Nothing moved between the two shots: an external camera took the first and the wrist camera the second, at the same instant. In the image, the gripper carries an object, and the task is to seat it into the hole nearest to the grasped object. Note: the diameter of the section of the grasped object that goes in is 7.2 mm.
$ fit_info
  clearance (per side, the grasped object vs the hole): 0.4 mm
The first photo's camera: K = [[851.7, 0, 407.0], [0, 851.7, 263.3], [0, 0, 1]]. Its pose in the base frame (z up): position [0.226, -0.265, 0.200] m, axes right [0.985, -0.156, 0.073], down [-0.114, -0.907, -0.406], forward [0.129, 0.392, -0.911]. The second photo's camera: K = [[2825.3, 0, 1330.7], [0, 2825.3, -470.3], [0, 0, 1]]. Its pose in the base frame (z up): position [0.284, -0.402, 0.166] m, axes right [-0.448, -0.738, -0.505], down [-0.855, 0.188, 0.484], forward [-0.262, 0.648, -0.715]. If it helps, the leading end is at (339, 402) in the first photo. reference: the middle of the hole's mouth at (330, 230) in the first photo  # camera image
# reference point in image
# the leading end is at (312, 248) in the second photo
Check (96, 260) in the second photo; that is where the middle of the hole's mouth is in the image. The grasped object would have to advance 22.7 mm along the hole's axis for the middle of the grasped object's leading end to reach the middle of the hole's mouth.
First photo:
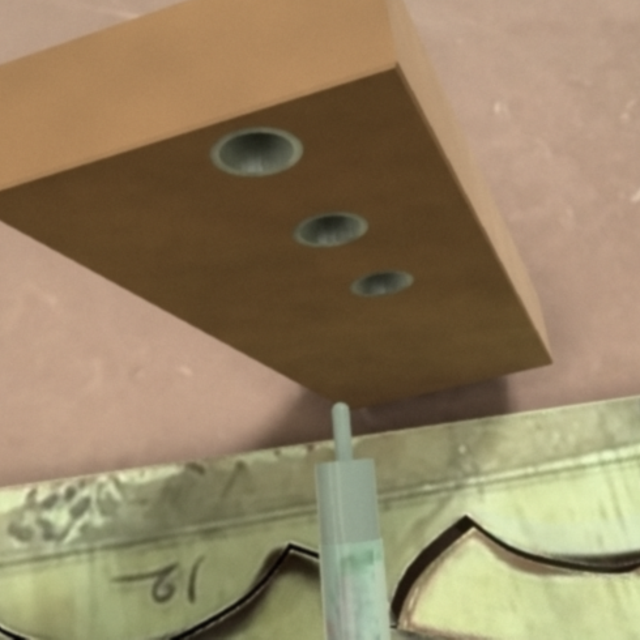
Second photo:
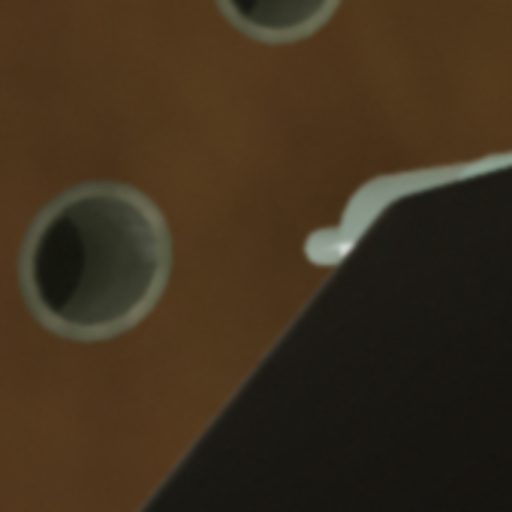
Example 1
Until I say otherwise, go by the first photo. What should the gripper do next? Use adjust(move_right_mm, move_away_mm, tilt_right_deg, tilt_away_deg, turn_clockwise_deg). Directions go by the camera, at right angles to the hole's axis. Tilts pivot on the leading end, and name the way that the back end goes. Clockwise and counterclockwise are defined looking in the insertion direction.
adjust(1.7, -2.2, 3, -9, 0)
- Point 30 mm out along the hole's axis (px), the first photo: (360, 455)
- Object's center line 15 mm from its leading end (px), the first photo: (349, 528)
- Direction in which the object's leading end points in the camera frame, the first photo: [-0.09, -0.96, 0.25]
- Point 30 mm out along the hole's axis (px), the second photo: (331, 249)
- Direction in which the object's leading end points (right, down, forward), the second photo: [-0.83, 0.22, 0.51]
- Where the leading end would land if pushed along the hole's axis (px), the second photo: (137, 256)
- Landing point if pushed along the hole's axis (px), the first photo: (318, 238)
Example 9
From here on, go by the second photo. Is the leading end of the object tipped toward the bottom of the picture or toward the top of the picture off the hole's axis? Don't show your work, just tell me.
Down
